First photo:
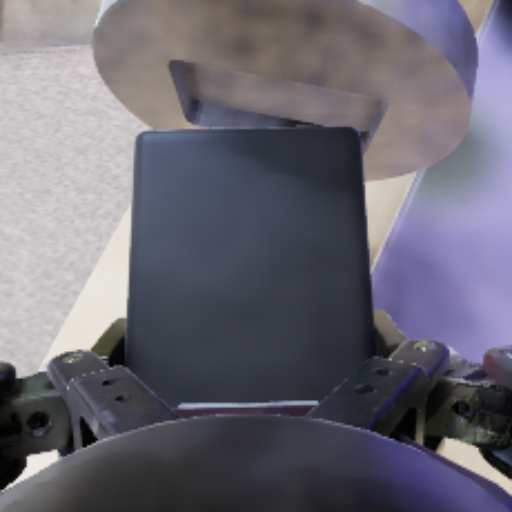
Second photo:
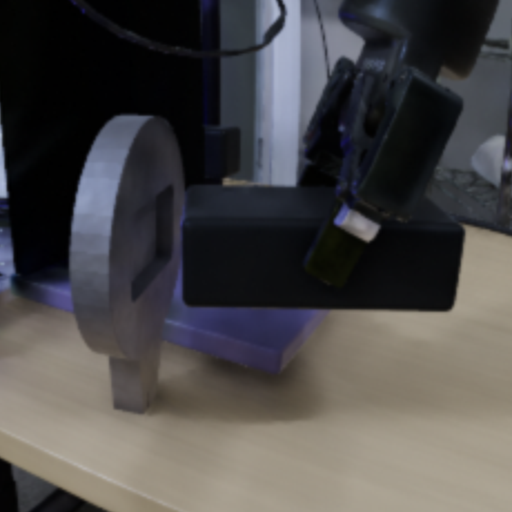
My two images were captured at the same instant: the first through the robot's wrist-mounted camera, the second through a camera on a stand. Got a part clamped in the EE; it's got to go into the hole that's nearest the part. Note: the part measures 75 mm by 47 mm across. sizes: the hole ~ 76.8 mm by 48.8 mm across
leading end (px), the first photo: (249, 153)
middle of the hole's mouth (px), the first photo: (275, 113)
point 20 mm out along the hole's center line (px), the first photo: (264, 162)
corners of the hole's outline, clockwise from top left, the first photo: (165, 57), (392, 100), (363, 157), (186, 123)
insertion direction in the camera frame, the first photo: [0.21, -0.96, 0.19]
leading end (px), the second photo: (184, 241)
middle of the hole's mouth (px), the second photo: (154, 239)
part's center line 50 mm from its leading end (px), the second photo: (275, 242)
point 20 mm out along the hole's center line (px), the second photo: (188, 243)
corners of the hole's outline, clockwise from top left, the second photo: (131, 215), (173, 182), (172, 257), (131, 305)
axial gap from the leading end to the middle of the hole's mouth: 18.8 mm
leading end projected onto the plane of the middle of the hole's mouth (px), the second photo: (151, 238)
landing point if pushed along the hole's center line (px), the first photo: (259, 107)
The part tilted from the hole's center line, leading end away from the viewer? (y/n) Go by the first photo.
yes
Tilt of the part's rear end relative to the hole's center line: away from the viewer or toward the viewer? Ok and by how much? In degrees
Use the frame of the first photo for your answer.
toward, 4°
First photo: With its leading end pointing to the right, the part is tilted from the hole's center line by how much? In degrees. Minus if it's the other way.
-13
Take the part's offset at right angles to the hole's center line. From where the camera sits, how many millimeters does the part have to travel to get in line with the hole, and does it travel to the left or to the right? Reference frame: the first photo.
6.3 mm, to the right
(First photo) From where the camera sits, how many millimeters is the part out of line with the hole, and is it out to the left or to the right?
6.3 mm, to the left
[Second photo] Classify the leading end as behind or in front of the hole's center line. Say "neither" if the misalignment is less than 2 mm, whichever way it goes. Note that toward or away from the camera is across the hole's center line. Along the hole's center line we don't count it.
in front
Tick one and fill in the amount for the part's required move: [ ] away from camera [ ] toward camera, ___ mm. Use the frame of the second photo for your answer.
Away from camera, 6.6 mm
